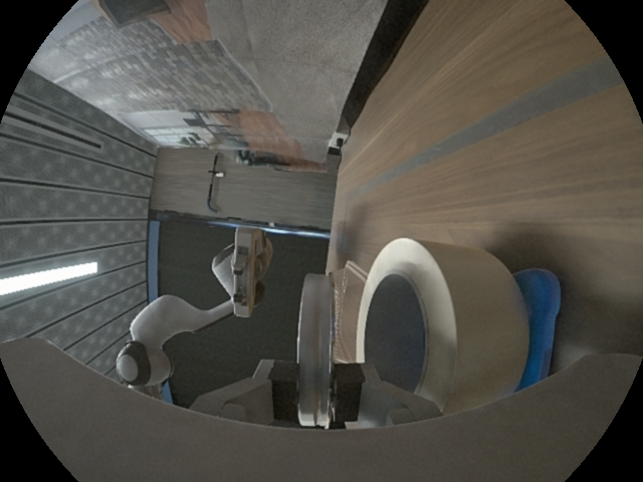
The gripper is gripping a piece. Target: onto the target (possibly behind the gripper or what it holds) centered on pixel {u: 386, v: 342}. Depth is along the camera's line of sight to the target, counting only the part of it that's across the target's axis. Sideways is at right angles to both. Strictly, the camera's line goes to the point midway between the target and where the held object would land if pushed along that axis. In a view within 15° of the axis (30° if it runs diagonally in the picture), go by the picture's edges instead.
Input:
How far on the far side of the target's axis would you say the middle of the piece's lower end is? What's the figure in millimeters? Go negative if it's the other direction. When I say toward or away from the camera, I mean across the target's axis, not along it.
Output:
5.8

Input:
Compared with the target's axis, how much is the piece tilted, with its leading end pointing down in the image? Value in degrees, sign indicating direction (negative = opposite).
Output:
-1

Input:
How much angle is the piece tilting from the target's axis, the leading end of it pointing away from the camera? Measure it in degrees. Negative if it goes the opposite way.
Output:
-8

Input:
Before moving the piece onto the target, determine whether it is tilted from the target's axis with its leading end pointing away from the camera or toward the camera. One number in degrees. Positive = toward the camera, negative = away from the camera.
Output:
8

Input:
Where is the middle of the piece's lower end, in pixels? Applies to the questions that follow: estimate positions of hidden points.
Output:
(329, 350)

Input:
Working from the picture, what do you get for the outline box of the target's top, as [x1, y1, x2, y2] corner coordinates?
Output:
[355, 237, 453, 446]

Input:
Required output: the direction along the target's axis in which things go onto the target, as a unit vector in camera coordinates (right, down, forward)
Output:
[0.99, 0.11, 0.12]

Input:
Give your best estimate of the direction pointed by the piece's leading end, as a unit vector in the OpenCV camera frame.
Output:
[1.00, 0.04, 0.01]

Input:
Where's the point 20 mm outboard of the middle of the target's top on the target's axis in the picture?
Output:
(352, 342)

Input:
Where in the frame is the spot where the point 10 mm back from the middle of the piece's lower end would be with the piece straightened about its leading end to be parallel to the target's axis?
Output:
(311, 349)

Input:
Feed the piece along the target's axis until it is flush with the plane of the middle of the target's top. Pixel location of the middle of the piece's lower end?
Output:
(382, 350)

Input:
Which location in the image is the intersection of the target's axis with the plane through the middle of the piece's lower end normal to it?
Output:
(332, 341)
